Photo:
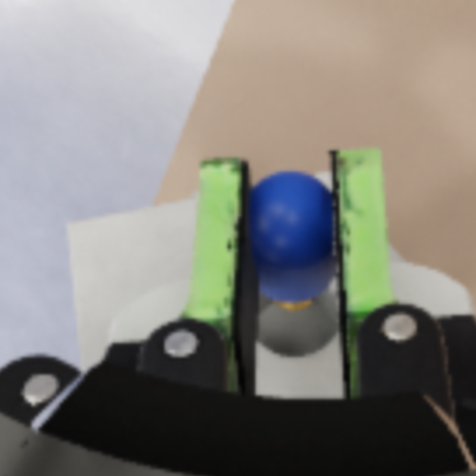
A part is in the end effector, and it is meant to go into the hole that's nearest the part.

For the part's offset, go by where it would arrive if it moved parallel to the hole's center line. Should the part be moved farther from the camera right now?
No
